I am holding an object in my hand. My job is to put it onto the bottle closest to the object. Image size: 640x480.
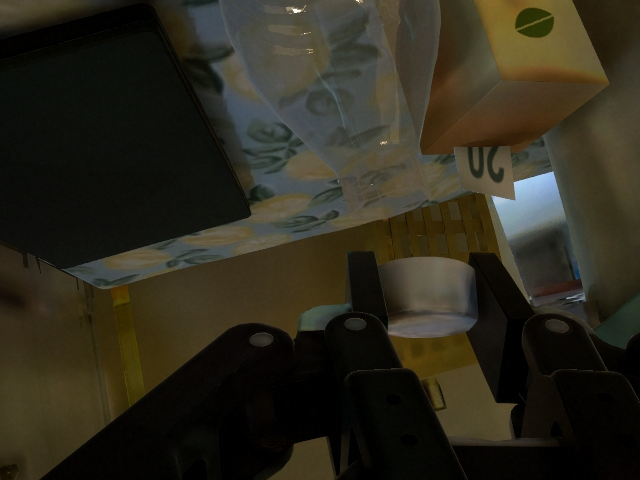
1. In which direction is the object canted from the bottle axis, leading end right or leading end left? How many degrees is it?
13° right

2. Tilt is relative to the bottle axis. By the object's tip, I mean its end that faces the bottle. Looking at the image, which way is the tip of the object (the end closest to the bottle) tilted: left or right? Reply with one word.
right

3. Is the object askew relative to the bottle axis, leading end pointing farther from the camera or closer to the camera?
Farther

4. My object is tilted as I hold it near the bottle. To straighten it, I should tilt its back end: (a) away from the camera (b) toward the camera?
a

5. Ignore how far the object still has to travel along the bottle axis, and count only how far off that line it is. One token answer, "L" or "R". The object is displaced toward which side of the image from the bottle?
R

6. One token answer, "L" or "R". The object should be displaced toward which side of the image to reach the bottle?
L

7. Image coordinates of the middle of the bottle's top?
(390, 205)

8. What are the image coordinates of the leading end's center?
(421, 273)

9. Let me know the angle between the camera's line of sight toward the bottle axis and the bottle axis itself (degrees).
72

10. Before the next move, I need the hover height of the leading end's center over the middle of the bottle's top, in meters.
0.0204

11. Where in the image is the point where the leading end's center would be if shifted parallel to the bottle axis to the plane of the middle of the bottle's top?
(399, 202)
